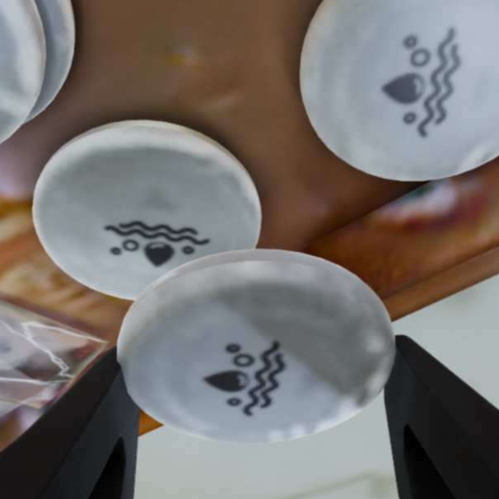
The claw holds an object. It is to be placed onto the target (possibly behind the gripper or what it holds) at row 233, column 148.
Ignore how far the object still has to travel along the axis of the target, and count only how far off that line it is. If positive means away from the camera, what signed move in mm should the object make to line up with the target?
+3.7 mm
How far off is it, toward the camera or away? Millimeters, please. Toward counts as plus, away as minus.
+3.7 mm
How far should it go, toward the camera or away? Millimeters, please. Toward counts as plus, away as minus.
-3.7 mm
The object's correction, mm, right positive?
-19.5 mm
